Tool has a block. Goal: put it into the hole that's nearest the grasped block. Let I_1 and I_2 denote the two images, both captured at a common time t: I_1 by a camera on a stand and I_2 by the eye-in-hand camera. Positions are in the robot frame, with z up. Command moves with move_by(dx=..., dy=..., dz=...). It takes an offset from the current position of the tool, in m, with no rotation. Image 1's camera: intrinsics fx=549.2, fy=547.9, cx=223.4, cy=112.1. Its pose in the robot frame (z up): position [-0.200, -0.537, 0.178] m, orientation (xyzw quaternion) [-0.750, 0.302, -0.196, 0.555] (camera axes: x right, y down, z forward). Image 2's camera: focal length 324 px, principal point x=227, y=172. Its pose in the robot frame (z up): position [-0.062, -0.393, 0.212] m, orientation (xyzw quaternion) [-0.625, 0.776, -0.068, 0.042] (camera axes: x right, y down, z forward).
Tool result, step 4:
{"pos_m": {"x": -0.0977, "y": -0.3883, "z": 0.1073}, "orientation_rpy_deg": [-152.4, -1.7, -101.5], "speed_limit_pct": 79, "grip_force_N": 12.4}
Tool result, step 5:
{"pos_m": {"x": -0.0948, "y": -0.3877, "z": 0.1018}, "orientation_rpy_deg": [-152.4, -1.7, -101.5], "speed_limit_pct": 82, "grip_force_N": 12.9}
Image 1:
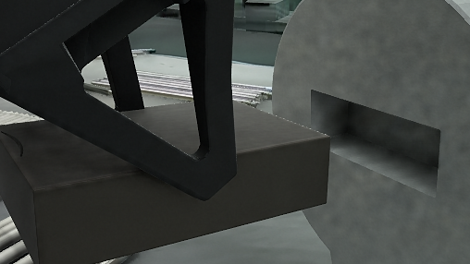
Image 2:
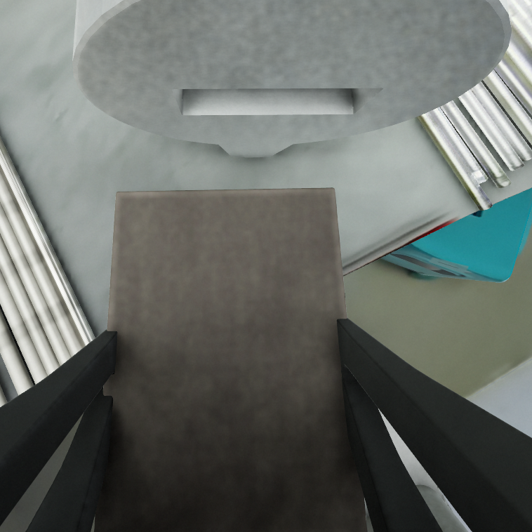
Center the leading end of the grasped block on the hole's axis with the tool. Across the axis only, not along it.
move_by(dx=-0.0036, dy=-0.0170, dz=0.0005)

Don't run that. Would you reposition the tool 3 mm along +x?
move_by(dx=0.0030, dy=0.0000, dz=0.0000)

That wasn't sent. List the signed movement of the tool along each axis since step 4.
{"x": 0.0029, "y": 0.0006, "z": -0.0055}
